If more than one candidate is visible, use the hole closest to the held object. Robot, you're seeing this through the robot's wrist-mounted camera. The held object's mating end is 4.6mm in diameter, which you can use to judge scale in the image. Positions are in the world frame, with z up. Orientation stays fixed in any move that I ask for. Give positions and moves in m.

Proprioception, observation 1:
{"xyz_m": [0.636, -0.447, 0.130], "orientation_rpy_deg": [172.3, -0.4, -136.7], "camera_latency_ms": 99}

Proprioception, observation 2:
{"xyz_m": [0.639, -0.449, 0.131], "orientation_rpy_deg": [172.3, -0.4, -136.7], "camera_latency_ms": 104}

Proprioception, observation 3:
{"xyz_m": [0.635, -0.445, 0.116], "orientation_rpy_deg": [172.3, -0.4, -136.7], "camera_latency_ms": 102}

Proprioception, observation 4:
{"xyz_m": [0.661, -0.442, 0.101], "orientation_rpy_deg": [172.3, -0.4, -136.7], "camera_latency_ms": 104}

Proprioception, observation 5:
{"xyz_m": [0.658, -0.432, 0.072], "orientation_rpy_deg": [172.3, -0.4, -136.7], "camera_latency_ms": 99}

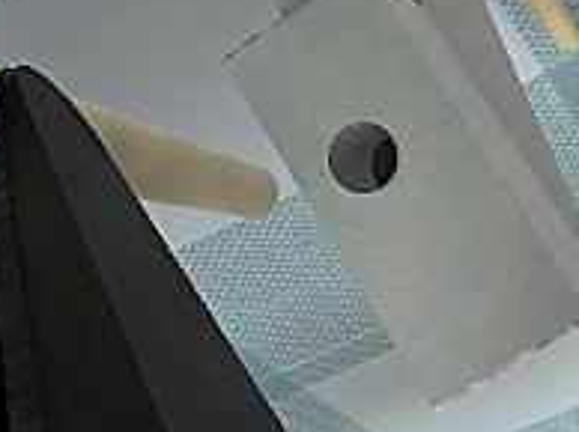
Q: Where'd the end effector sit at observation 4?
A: [0.661, -0.442, 0.101]
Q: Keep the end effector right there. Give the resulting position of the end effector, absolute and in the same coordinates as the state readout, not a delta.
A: [0.658, -0.432, 0.072]
